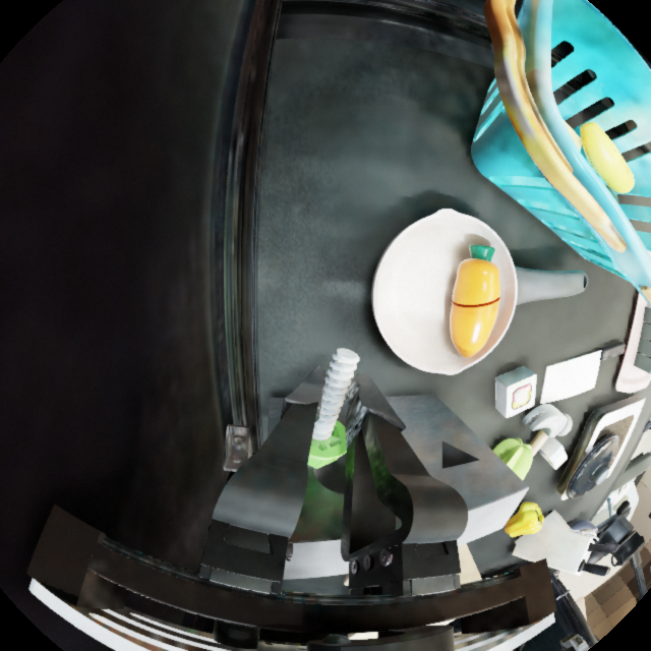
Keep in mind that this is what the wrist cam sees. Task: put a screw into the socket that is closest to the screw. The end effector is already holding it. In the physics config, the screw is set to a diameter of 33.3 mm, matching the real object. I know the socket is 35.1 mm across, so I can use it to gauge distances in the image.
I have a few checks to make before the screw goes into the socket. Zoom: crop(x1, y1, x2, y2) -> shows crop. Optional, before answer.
crop(150, 320, 420, 590)
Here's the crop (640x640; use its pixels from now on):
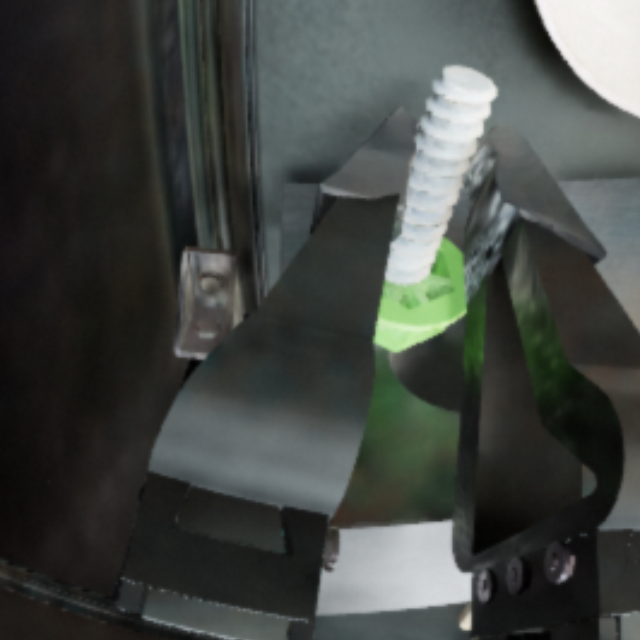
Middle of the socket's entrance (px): [465, 358]
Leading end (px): [387, 307]
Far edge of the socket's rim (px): [468, 311]
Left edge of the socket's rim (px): [389, 347]
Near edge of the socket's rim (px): [461, 412]
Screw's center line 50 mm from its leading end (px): [452, 123]
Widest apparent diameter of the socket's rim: 153 px
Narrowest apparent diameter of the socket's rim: 101 px
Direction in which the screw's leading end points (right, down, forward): [-0.26, 0.90, 0.35]
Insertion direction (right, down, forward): [-0.10, 0.96, 0.25]
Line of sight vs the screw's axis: 45°
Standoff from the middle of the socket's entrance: 11.3 mm
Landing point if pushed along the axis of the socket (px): [383, 343]
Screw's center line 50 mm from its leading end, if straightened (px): [408, 102]

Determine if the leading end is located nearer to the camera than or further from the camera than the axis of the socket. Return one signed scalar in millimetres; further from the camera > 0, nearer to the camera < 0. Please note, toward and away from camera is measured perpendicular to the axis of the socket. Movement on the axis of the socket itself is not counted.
1.2

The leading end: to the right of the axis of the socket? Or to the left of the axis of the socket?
Left

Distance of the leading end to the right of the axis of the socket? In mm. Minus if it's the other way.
-19.1

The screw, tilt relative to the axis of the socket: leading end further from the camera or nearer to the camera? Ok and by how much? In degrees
Further, 5°

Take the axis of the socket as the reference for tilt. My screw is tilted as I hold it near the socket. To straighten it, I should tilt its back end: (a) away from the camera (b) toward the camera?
a

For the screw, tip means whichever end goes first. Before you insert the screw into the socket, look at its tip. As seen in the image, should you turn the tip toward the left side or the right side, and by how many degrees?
The right side, 10 degrees

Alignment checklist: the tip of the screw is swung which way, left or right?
left
